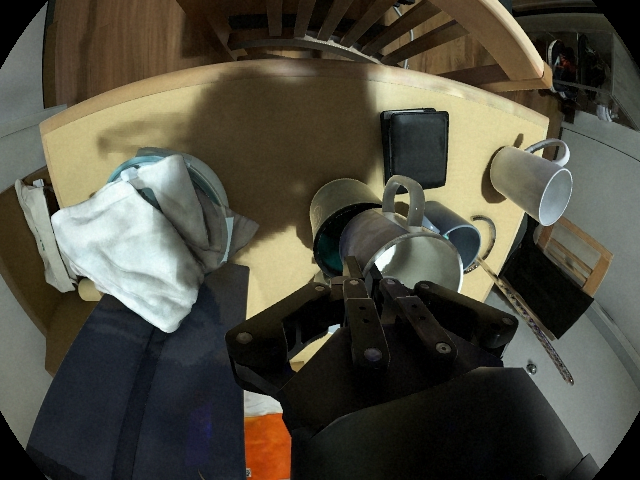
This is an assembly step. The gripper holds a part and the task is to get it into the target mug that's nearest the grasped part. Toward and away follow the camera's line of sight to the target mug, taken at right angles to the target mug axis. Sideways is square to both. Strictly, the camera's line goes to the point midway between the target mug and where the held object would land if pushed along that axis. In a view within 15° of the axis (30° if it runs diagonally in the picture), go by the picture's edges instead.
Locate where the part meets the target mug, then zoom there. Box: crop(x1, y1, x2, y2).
crop(260, 160, 530, 430)
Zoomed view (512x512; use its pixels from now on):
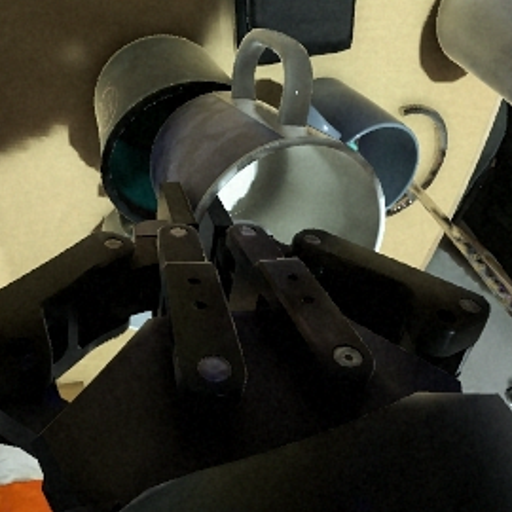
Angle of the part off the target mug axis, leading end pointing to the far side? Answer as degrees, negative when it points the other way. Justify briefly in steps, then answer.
Leading end at [220, 162]
50 mm back along its center line: [253, 199]
If it were straight, that would be at [254, 225]
The difference has a component of 21.1 px to the near side
At about 1.6 px/mm, that's 21.1 / 1.6 = 13.2 mm
Its back end leans asin(13.2 / 50) = 15° that way, so its leading end points to the far side
Final answer: 15
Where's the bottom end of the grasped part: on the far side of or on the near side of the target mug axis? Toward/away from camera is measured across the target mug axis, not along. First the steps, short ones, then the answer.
Leading end at [220, 162], target mug at [191, 165]
Gap along the axis ≈ 22.4 mm
Pushed straight in, it lands at [208, 140]
Its miss has a component of 15.0 px to the near side
Scale that way ≈ 1.42 px/mm
Offset = 15.0 / 1.42 = 10.6 mm
Final answer: near side
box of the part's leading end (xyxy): [149, 91, 286, 227]
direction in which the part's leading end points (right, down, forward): [-0.07, -0.29, 0.96]
